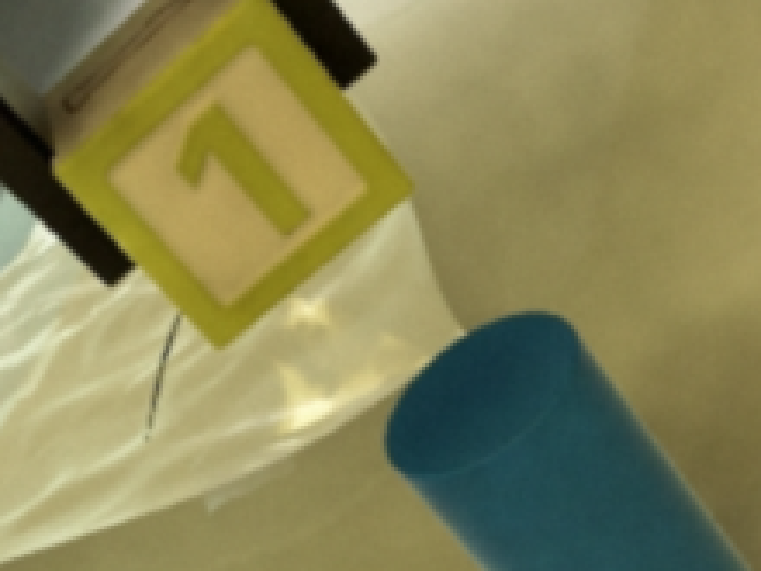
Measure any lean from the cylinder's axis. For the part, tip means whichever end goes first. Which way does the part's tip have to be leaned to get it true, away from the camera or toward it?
Away

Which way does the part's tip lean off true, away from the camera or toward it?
Toward

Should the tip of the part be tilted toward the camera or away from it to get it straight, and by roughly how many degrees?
Away from the camera, 2°

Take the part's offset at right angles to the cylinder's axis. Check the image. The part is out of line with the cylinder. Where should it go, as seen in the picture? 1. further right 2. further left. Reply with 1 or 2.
1

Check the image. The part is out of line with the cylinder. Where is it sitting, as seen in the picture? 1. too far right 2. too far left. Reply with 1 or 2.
2

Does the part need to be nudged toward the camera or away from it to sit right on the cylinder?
Toward it

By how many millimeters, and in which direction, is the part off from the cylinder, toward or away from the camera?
2.0 mm away from the camera
